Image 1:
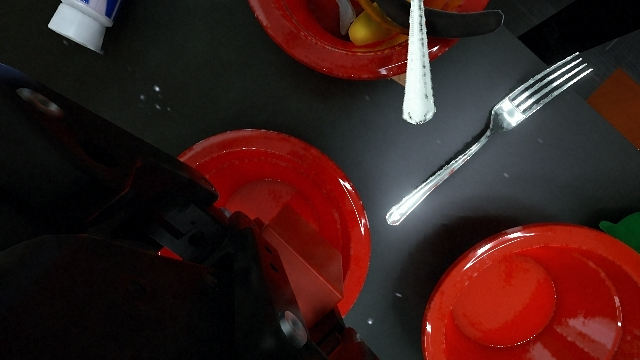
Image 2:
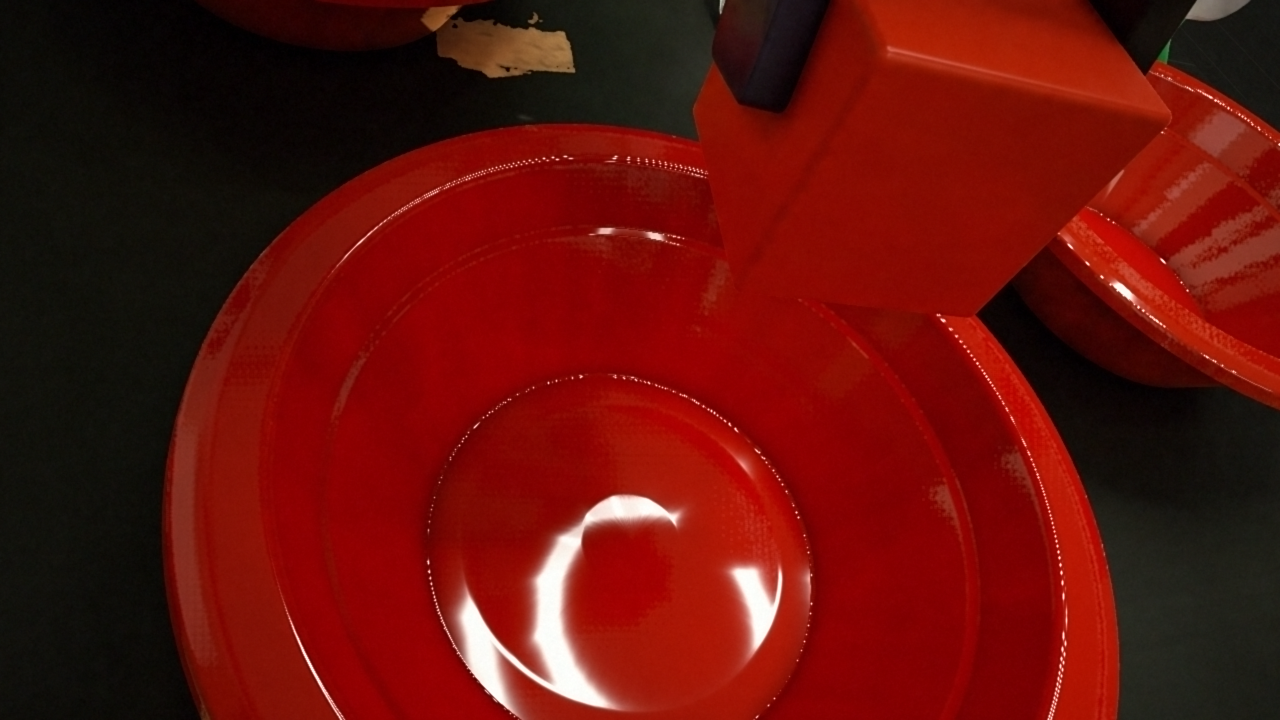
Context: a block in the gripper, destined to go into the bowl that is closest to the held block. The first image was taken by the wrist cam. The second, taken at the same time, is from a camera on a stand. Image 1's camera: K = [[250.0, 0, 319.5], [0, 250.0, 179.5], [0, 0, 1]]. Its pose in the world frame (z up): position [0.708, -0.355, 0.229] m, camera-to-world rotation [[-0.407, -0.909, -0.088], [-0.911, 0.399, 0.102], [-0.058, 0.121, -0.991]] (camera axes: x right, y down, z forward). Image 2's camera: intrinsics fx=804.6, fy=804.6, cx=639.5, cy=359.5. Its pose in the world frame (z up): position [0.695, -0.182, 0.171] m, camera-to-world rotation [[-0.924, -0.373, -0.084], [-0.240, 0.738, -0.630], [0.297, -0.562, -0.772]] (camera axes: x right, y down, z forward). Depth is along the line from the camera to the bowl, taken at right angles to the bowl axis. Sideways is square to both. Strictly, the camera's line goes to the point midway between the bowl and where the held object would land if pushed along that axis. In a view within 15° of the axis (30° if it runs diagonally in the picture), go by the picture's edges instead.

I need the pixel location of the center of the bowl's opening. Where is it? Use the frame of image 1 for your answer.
[252, 248]
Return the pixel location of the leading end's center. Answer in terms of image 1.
[289, 253]
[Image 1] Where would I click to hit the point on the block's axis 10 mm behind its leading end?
[286, 260]
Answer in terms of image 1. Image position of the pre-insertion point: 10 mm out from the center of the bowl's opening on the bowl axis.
[248, 253]
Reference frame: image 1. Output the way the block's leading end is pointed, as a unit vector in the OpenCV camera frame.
[0.06, -0.12, 0.99]
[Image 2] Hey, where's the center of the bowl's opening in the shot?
[706, 437]
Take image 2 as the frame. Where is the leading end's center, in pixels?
[825, 212]
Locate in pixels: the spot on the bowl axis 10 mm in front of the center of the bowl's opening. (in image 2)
[727, 410]
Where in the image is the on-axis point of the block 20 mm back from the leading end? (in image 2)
[883, 127]
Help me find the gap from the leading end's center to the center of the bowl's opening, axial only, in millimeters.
31.0
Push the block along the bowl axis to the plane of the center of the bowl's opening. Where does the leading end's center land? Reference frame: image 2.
[756, 314]
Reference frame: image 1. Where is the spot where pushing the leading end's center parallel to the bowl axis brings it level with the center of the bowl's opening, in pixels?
[297, 235]
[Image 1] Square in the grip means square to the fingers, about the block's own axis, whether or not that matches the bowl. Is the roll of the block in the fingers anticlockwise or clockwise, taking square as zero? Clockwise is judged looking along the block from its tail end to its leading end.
anticlockwise
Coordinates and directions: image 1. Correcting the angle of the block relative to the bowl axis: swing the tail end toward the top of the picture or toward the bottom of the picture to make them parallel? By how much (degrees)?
0 degrees
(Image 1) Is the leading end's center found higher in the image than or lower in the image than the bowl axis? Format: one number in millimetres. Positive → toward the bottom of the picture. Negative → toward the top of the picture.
-10.2
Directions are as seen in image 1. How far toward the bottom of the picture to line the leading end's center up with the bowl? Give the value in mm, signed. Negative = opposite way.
10.2
